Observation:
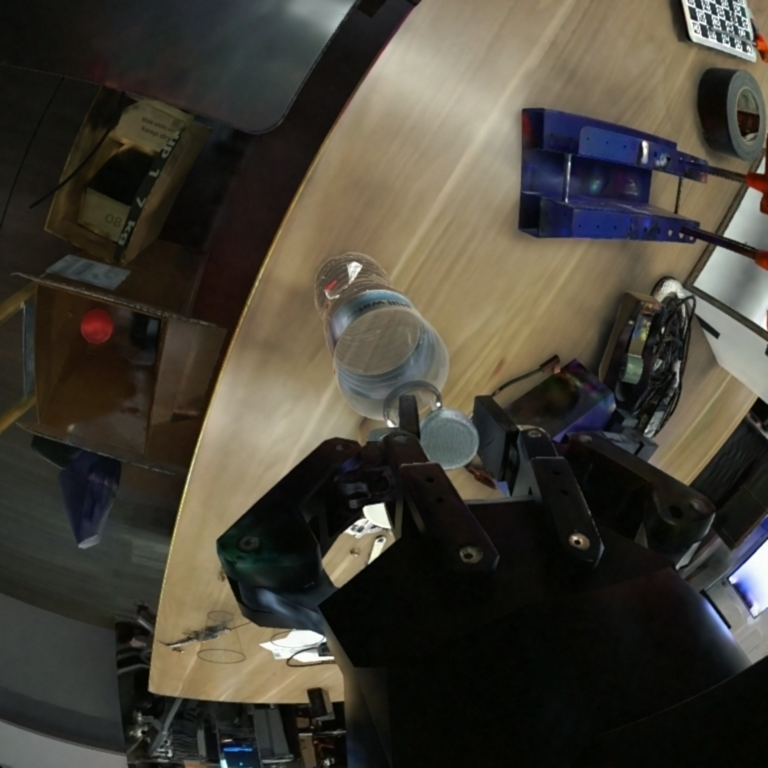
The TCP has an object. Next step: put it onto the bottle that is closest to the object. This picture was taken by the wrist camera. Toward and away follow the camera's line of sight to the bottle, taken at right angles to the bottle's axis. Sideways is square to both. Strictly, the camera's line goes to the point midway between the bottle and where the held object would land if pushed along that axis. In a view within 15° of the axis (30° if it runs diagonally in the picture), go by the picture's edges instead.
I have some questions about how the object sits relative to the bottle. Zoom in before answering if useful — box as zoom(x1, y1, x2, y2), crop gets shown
zoom(350, 350, 490, 490)
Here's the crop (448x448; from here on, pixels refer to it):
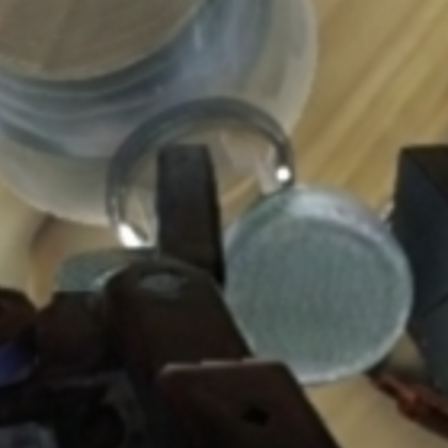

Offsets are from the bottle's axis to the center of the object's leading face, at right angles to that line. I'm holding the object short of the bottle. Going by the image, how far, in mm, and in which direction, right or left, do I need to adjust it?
7.6 mm, left

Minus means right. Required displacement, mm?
7.6 mm

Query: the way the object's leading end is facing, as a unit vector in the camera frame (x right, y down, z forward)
[-0.05, -0.34, 0.94]

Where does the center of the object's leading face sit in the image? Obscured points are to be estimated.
(305, 271)

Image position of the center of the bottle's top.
(220, 224)

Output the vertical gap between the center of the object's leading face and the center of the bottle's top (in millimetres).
11.9 mm

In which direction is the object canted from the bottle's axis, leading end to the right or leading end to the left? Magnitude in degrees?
Right, 3 deg

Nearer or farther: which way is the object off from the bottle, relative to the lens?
Farther

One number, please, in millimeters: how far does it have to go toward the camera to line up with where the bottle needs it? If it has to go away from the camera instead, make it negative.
+3.9 mm

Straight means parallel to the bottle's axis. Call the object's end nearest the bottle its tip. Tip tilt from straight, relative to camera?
18° away from the camera.

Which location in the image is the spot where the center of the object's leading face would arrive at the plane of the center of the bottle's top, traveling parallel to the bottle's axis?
(276, 217)

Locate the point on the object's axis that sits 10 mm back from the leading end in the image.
(319, 306)

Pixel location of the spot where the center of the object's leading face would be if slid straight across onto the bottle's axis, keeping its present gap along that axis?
(247, 279)
